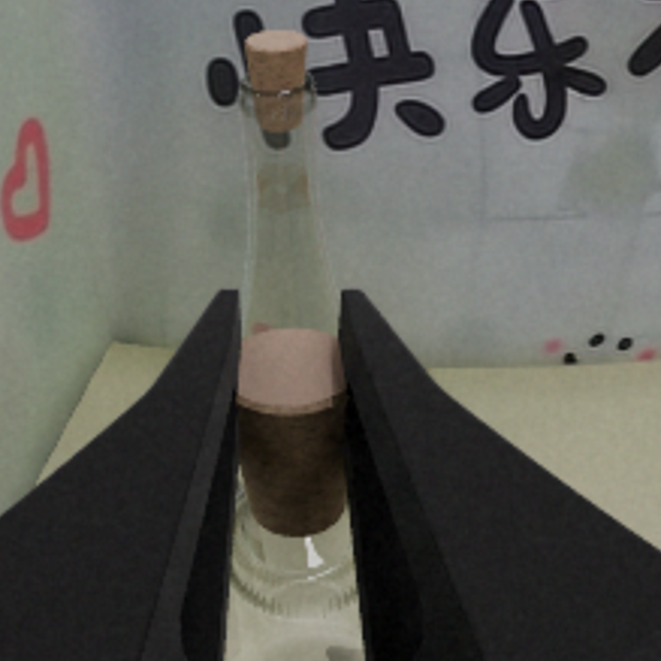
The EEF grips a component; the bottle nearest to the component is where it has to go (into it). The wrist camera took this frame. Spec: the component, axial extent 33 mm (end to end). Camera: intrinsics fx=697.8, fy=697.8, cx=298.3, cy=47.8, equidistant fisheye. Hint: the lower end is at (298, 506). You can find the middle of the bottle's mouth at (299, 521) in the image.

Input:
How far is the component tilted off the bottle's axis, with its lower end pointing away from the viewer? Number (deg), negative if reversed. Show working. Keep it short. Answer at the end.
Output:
If it were straight, the component would be seen about 33° from end-on
It's seen about 42° from end-on
Its top leans 42 - 33 = 9° away from the viewer, so its lower end points toward the viewer
Final answer: -9
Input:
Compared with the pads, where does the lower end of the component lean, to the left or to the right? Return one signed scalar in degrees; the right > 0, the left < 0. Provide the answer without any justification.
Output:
3
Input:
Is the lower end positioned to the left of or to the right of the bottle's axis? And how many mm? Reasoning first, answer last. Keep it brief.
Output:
Lower end at (298, 506), bottle at (299, 521)
Gap along the axis ≈ 5.9 mm
Pushed straight in, it lands at (299, 522)
Its miss has a component of 0.1 px to the right
Scale that way ≈ 5.44 px/mm
Offset = 0.1 / 5.44 = 0.0 mm
Final answer: 0.0 mm
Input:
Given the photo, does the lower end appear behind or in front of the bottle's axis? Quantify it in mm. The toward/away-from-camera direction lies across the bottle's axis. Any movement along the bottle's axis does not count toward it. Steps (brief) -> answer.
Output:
Lower end at (298, 506), bottle at (299, 521)
Gap along the axis ≈ 5.9 mm
Pushed straight in, it lands at (299, 522)
Its miss has a component of 1.8 px toward the viewer
Scale that way ≈ 4.28 px/mm
Offset = 1.8 / 4.28 = 0.4 mm
Final answer: 0.4 mm in front
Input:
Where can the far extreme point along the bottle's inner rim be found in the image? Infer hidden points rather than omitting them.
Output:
(295, 475)
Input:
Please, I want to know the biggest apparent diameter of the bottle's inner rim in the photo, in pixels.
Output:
120
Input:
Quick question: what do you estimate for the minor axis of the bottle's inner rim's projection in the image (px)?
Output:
94
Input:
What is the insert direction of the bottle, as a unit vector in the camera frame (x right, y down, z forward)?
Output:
[0.04, 0.94, 0.33]
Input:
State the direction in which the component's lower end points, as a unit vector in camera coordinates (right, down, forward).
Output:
[0.03, 0.98, 0.18]
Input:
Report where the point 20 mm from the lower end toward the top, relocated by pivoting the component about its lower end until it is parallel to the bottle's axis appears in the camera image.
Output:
(292, 441)
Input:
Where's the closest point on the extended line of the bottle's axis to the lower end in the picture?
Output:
(297, 504)
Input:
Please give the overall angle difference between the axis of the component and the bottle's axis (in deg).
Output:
9
